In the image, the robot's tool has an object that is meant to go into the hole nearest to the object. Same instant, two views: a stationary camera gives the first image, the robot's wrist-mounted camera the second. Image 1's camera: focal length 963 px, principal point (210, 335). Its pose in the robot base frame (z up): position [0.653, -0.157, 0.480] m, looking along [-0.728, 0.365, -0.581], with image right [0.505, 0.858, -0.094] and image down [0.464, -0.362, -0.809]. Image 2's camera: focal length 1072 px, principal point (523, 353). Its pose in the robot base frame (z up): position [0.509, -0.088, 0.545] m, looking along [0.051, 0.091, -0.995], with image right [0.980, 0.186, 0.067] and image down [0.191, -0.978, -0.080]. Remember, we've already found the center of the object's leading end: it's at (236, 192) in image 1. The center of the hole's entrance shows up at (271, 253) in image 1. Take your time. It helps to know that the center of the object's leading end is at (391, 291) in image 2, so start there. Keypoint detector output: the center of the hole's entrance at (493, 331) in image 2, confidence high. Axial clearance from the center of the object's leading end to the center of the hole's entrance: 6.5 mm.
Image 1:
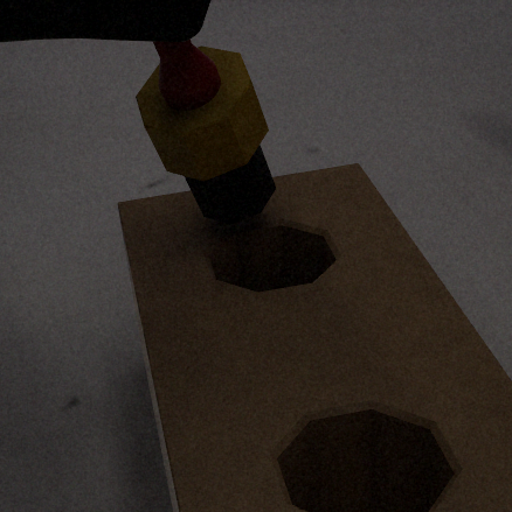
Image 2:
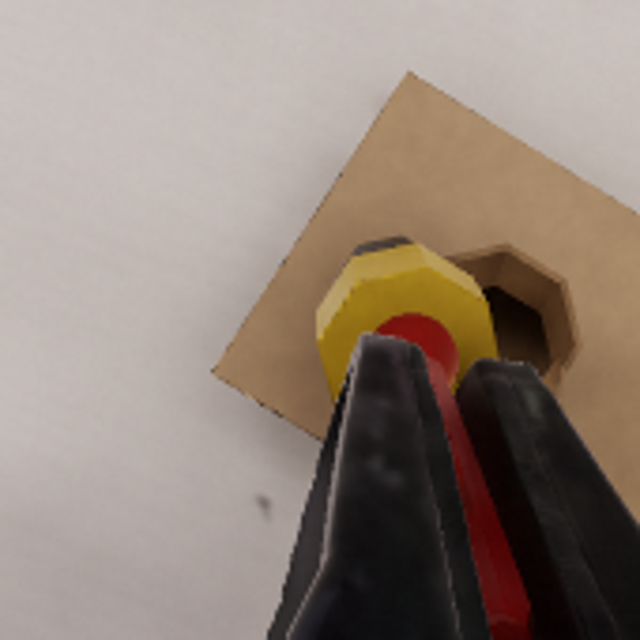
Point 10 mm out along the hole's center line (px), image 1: (268, 209)
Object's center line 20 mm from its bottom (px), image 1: (208, 126)
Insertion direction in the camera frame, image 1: [0.09, 0.81, 0.58]
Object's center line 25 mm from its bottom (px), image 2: (407, 343)
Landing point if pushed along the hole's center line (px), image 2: (394, 297)
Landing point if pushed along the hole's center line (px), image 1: (238, 219)

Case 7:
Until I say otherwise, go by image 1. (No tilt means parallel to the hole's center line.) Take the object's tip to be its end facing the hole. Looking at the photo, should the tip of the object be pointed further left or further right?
It should be pointed further left.

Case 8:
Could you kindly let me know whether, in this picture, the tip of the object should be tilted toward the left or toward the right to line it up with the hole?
The tip should be tilted toward the left.

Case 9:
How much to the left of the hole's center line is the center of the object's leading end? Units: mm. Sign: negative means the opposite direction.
6

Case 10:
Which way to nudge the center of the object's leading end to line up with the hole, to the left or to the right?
Right

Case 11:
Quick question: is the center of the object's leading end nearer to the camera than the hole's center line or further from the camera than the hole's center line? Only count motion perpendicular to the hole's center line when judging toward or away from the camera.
Further

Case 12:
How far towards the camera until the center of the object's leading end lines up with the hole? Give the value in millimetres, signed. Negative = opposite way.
15

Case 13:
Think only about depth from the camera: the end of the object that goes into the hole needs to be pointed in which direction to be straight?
Toward the camera

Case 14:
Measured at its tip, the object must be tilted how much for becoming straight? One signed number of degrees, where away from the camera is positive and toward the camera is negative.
-21°

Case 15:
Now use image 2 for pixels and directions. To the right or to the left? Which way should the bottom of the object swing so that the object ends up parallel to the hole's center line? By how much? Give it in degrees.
7 deg right

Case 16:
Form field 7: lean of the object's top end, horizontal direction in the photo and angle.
Right, 7°
